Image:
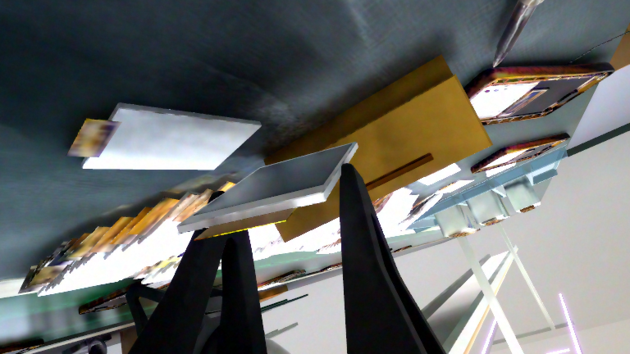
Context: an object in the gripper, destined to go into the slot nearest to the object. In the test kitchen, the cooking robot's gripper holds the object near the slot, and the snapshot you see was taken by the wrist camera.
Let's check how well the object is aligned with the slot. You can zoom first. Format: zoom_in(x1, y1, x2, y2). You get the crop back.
zoom_in(200, 0, 540, 340)
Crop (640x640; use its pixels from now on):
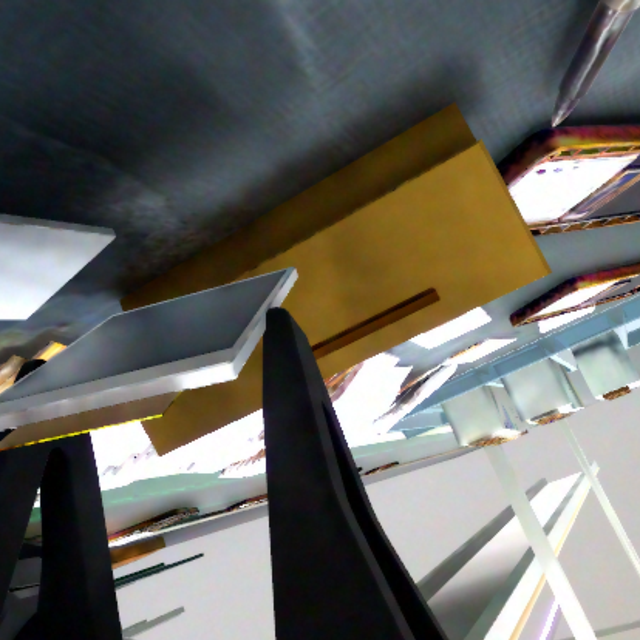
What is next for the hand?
Tilt the object's back end 5 degrees left and 5 degrees up in the image, pivoting on its leading end. Turn it 14 degrees counterclockwise, as seen from its back end. Shift the object 2.8 cm right and 1.1 cm down in the image. Then push it straight in.
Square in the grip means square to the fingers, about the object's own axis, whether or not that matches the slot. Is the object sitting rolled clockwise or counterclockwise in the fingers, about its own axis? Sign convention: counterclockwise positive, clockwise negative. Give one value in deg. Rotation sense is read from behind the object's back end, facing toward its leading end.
2
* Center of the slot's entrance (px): (350, 335)
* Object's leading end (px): (201, 296)
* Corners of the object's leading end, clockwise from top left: (111, 315), (295, 265), (299, 276), (115, 325)
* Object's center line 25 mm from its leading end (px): (166, 332)
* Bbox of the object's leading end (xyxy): [111, 265, 299, 325]
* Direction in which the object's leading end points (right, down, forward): [0.22, -0.30, 0.93]
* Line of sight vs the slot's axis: 15 degrees
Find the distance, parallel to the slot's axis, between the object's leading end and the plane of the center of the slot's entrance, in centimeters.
Hard to tell when looking along the axis: probably 1.6 to 3.3 cm. A look from the side would help.
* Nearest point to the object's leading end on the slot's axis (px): (335, 359)
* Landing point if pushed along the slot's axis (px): (231, 281)
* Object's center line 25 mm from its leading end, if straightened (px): (154, 320)
